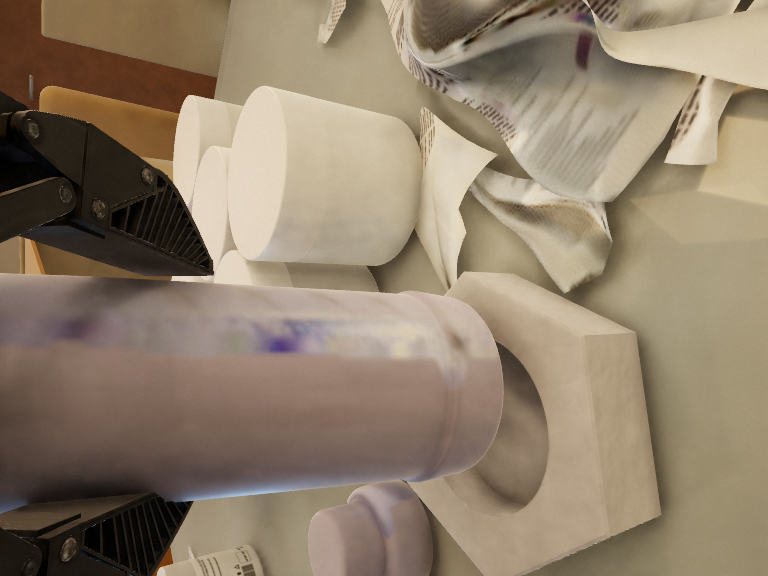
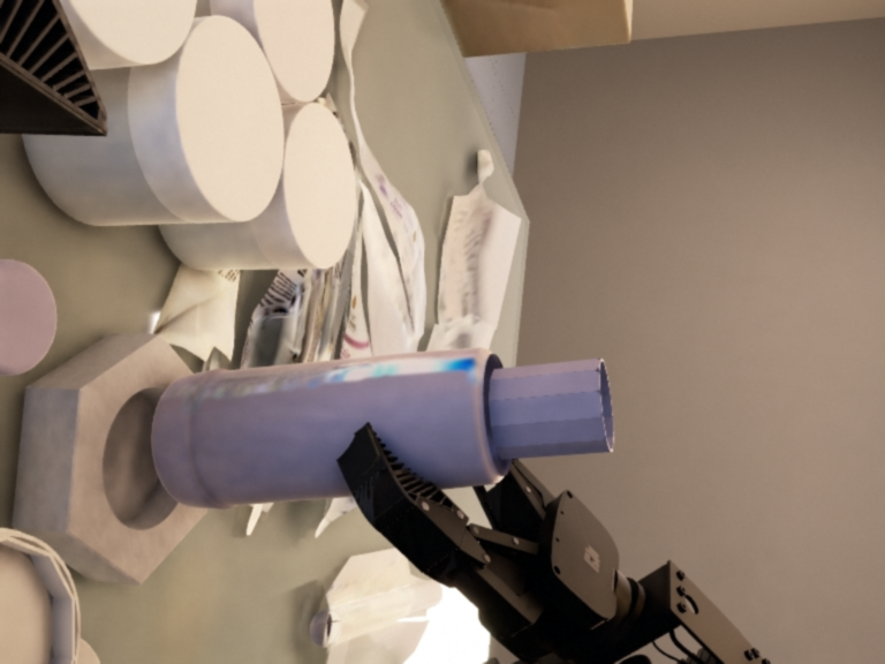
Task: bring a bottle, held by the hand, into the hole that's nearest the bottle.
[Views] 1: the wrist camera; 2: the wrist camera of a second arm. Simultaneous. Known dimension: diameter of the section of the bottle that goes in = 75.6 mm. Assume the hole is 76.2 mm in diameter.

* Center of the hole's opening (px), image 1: [477, 423]
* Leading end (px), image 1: [454, 382]
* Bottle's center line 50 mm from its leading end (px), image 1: [346, 384]
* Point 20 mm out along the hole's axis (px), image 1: [442, 429]
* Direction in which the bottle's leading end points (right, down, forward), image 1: [0.89, 0.07, 0.45]
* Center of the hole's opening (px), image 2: [150, 457]
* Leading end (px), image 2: [187, 441]
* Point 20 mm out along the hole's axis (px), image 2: [182, 460]
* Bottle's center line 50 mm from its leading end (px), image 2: [267, 434]
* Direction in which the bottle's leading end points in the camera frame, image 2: [-0.95, 0.11, 0.29]
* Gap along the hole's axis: 11.1 mm
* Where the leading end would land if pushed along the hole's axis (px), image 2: [170, 440]
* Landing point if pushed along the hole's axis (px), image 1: [473, 380]

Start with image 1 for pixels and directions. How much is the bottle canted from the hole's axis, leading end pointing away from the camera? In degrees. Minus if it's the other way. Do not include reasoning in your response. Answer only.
-5

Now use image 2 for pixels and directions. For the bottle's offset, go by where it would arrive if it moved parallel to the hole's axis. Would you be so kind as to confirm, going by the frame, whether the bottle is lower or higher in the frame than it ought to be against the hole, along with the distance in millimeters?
Higher, 10.2 mm

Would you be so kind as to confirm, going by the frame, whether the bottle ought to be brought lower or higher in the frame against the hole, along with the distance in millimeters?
Lower, 10.2 mm
